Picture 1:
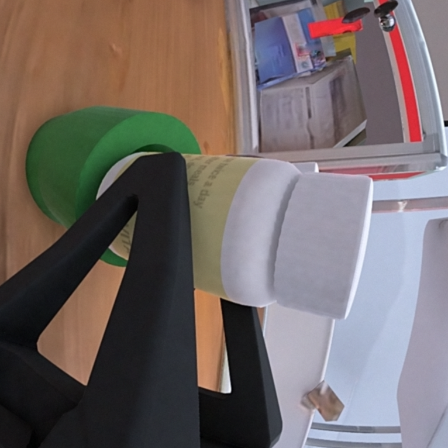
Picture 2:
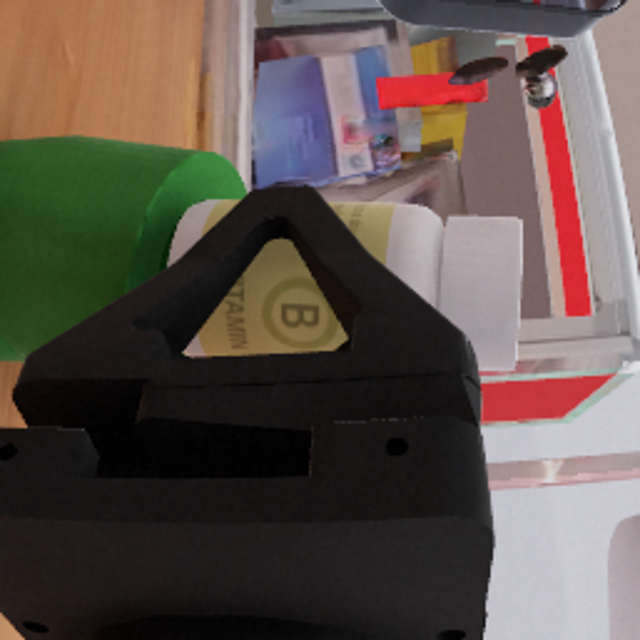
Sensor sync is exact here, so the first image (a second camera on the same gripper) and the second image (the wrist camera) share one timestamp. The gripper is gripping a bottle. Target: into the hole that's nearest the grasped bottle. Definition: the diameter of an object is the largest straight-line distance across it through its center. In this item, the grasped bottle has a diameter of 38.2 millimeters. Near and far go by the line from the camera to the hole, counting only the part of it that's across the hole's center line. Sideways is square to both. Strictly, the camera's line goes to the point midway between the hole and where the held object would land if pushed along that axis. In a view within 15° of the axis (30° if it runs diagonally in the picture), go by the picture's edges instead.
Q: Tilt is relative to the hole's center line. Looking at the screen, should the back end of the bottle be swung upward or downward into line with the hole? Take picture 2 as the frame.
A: downward
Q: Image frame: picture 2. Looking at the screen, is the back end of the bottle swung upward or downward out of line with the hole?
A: upward
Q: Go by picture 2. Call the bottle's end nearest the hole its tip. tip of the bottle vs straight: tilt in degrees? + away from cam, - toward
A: -6°
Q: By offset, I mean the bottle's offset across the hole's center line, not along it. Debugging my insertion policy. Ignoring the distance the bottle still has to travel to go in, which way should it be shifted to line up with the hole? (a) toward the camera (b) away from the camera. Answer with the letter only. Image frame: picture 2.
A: b
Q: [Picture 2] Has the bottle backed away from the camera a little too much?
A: No
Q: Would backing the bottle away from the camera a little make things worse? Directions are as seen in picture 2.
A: No
